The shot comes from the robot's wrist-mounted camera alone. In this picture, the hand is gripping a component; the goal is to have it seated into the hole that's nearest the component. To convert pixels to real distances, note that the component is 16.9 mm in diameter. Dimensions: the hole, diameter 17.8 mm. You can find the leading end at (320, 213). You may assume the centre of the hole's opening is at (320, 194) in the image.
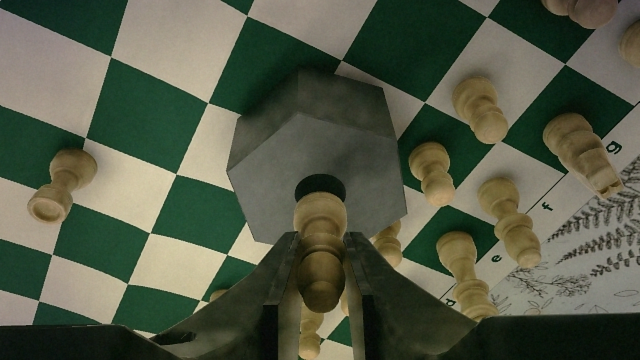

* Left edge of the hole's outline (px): (294, 195)
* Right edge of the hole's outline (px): (346, 193)
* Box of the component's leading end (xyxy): [294, 190, 346, 235]
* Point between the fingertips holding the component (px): (319, 226)
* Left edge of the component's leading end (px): (294, 214)
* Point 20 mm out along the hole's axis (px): (321, 234)
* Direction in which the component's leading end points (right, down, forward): [-0.01, -0.46, 0.89]
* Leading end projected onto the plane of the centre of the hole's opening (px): (319, 190)
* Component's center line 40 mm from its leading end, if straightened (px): (323, 314)

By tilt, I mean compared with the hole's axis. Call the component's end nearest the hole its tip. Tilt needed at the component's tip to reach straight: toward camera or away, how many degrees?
Toward, 9.6°

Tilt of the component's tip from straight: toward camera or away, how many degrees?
Away, 9.6°

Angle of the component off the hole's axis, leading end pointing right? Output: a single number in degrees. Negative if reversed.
0.6

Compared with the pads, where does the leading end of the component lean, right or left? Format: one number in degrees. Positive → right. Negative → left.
0.1

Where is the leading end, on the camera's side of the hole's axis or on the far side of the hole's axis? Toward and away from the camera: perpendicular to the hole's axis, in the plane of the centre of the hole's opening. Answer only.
Camera's side

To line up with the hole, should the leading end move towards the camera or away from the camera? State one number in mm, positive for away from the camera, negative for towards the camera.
2
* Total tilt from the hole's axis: 9.6 degrees
